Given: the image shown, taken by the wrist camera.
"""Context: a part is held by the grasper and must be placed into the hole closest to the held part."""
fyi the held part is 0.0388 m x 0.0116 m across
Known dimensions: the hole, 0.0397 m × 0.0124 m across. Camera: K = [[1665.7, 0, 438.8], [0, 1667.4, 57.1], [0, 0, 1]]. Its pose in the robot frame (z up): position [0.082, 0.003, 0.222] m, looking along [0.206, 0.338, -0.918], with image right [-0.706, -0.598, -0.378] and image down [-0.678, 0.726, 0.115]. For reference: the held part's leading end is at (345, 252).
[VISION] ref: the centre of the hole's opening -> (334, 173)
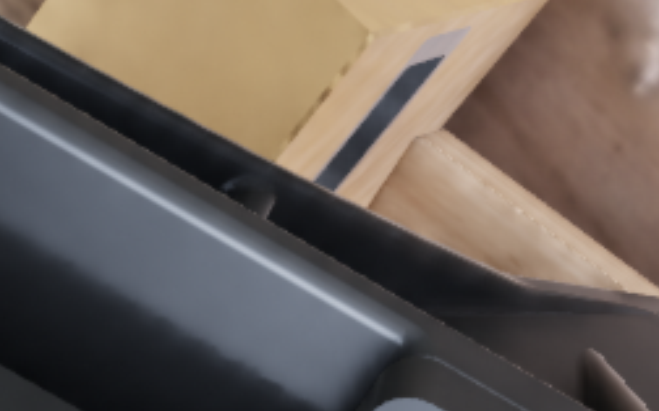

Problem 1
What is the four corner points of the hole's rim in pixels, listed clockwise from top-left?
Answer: (407, 66), (447, 54), (269, 269), (223, 292)
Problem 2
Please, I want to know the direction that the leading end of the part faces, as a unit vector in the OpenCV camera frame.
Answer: [-0.79, -0.58, 0.21]
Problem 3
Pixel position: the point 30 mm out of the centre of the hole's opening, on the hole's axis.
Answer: (504, 342)
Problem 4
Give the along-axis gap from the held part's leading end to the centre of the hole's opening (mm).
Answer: 8 mm
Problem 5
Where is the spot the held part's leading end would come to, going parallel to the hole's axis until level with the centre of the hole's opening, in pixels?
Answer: (303, 210)
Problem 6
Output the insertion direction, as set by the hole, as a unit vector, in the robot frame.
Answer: [1.00, 0.00, 0.00]
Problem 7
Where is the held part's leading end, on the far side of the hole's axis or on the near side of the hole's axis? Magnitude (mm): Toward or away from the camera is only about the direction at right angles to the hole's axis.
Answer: Far side, 2 mm
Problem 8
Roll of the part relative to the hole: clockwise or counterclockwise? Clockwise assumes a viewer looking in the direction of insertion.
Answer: Clockwise
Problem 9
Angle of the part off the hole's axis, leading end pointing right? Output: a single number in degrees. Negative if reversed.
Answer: -7
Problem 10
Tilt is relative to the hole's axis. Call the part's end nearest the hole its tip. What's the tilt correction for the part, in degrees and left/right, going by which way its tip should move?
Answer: 7° right
